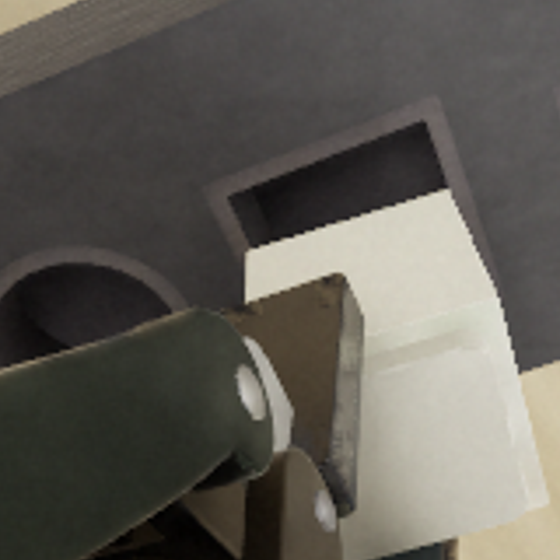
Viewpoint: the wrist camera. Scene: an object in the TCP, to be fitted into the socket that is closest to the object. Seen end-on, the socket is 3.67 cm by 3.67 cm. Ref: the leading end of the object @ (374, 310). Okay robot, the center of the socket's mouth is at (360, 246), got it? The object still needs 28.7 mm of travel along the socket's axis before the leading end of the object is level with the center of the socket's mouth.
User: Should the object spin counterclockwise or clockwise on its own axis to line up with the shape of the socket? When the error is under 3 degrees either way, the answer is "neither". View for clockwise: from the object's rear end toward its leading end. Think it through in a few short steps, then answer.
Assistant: Across its leading end, its midline runs from (278, 339) to (472, 281)
Matched to the socket, that would run from (281, 345) to (470, 274)
So it's rolled about 4° clockwise
So: Counterclockwise
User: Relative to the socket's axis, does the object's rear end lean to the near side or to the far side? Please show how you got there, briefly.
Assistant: If it were straight, the object would be seen about 32° from end-on
It's seen about 26° from end-on
Its rear end leans 32 - 26 = 6° to the near side, so its leading end points to the far side
So: Near side
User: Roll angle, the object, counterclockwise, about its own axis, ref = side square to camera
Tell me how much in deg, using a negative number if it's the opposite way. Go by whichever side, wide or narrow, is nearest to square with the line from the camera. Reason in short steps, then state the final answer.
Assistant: Across its leading end, its midline runs from (278, 339) to (472, 281)
Square to the camera, that would run from (276, 332) to (473, 289)
So it's rolled about 5° counterclockwise
So: 5
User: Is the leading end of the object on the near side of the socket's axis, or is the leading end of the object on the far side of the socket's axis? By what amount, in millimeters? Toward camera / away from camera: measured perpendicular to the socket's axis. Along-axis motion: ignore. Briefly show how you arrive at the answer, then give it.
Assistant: Leading end at (374, 310), socket at (360, 246)
Gap along the axis ≈ 28.7 mm
Pushed straight in, it lands at (358, 227)
Its miss has a component of 18.4 px to the near side
Scale that way ≈ 4.93 px/mm
Offset = 18.4 / 4.93 = 3.7 mm
So: Near side, 3.7 mm
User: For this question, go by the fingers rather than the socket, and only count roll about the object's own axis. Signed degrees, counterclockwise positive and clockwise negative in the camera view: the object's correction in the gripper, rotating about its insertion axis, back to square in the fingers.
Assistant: 5°
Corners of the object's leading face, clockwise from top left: (245, 251), (448, 188), (494, 366), (308, 420)
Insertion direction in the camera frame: [-0.06, -0.58, 0.82]
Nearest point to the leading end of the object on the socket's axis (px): (376, 330)
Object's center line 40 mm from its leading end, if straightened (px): (406, 475)
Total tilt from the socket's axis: 6 degrees
